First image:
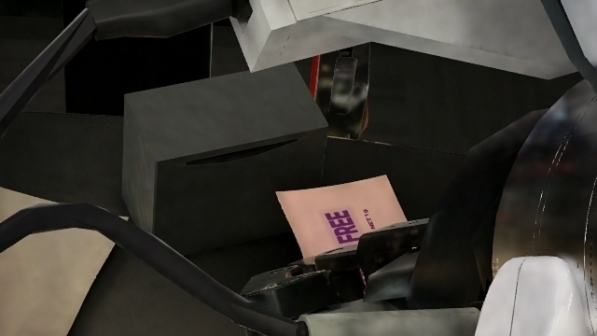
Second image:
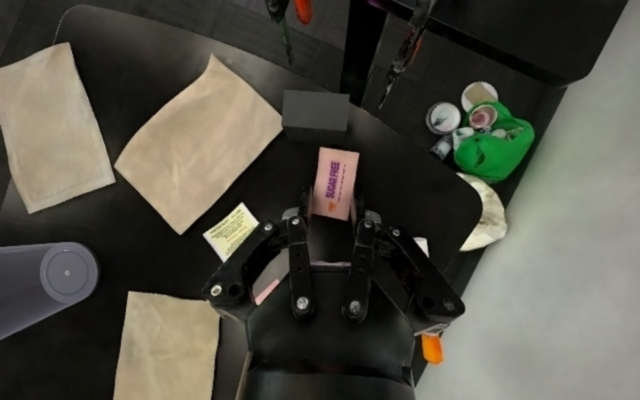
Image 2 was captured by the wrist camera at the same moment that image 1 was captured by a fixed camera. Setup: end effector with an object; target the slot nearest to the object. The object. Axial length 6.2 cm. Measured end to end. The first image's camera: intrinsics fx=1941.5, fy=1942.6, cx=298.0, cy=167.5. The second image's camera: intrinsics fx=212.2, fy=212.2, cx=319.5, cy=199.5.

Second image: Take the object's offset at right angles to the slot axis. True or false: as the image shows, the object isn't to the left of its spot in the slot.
True

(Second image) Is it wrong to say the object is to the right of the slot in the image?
No

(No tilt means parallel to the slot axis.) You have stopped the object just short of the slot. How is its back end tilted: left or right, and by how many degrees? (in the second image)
Left, 4°

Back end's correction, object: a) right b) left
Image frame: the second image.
a

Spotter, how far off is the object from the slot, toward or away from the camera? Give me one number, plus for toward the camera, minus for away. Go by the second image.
-6.3 mm
